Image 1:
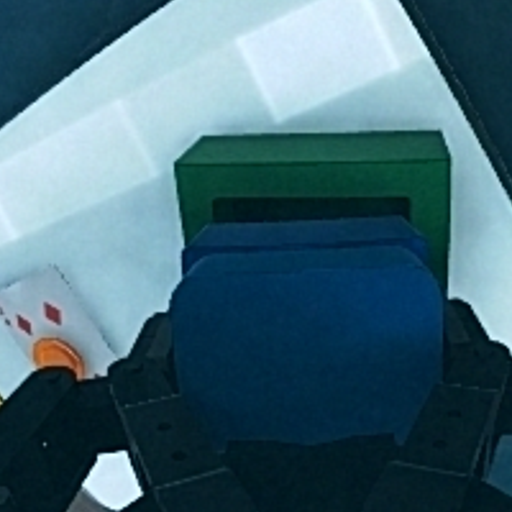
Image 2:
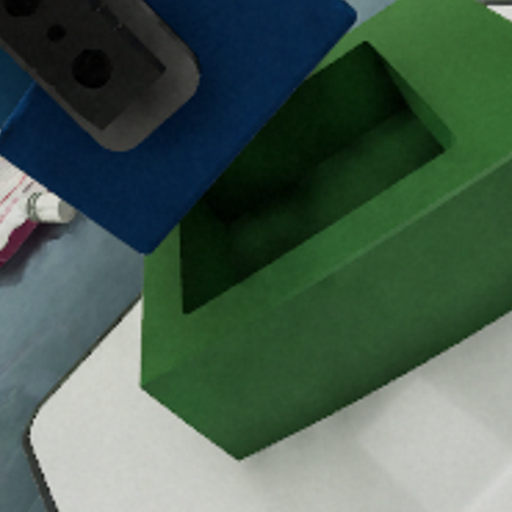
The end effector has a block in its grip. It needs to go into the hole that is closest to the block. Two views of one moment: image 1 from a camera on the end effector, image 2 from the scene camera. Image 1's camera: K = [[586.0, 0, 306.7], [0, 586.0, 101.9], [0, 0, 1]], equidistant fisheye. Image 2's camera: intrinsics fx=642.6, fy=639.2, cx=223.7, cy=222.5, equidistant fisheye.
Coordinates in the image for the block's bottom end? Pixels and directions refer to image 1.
(308, 315)

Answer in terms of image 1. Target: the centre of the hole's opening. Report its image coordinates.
(314, 285)

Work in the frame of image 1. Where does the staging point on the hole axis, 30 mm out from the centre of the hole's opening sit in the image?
(303, 334)

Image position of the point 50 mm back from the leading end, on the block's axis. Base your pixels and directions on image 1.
(309, 380)

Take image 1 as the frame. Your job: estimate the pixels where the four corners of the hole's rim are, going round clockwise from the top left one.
(210, 197), (411, 196), (409, 360), (232, 356)

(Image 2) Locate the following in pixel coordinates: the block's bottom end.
(245, 100)

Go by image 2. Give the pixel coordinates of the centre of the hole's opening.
(288, 157)

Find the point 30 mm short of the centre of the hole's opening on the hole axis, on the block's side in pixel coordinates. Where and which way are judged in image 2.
(213, 63)

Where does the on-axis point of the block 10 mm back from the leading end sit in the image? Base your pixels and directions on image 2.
(210, 73)

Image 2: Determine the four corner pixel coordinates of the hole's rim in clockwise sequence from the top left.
(177, 169), (366, 39), (460, 141), (182, 318)

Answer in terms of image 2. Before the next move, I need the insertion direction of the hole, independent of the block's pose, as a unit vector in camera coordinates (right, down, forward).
[0.59, 0.65, 0.47]

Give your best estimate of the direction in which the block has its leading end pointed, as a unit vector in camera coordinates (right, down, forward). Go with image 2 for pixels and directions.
[0.78, 0.57, 0.27]

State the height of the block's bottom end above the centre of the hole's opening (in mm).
18.3 mm

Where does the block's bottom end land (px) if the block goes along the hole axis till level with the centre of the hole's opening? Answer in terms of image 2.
(289, 156)

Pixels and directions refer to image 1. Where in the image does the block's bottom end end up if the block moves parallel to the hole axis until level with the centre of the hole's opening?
(315, 286)

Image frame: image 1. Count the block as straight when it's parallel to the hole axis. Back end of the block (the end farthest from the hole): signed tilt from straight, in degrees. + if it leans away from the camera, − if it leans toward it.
-16°

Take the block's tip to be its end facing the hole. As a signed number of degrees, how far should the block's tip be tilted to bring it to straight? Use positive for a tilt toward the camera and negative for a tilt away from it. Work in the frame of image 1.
+16°

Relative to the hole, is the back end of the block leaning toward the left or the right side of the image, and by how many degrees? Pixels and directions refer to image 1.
Toward the right side, 4 degrees

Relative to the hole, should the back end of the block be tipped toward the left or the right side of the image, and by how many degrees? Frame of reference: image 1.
Toward the left side, 4 degrees
